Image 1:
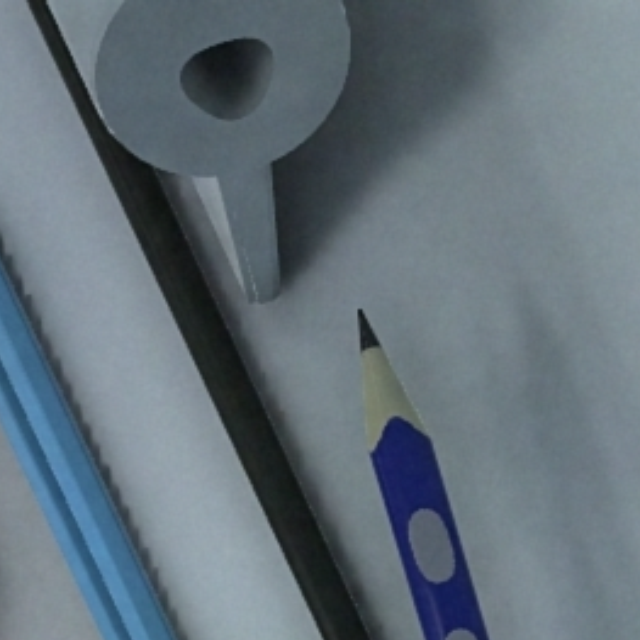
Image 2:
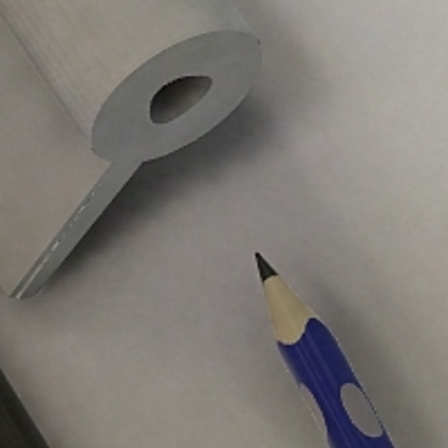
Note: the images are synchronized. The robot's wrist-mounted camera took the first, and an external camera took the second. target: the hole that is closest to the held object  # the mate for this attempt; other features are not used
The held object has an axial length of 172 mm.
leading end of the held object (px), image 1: (359, 310)
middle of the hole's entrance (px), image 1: (230, 80)
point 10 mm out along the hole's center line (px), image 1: (273, 176)
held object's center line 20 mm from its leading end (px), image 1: (410, 484)
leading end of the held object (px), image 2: (256, 253)
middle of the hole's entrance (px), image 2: (178, 98)
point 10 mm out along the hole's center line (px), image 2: (217, 153)
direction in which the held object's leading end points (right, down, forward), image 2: [-0.50, -0.74, 0.45]
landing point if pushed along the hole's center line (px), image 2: (173, 134)
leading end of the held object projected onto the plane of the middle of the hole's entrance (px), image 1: (277, 125)
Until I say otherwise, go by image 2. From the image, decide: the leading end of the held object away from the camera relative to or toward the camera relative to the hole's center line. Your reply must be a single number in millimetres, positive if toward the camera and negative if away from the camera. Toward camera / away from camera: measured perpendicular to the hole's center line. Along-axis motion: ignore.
-7.9
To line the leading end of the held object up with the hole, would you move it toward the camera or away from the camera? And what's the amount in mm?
7.9 mm toward
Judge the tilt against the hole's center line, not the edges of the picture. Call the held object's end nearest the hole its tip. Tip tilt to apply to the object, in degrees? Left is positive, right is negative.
+6°
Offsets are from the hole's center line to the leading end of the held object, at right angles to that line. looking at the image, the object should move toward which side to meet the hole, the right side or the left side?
the right side
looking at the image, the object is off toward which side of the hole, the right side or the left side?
the left side
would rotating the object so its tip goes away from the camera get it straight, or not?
no
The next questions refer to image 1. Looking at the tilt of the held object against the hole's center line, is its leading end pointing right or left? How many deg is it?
8 degrees right
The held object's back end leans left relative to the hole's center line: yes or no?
yes
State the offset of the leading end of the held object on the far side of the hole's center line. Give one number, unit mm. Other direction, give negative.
8.2
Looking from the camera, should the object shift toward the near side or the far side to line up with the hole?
Near side
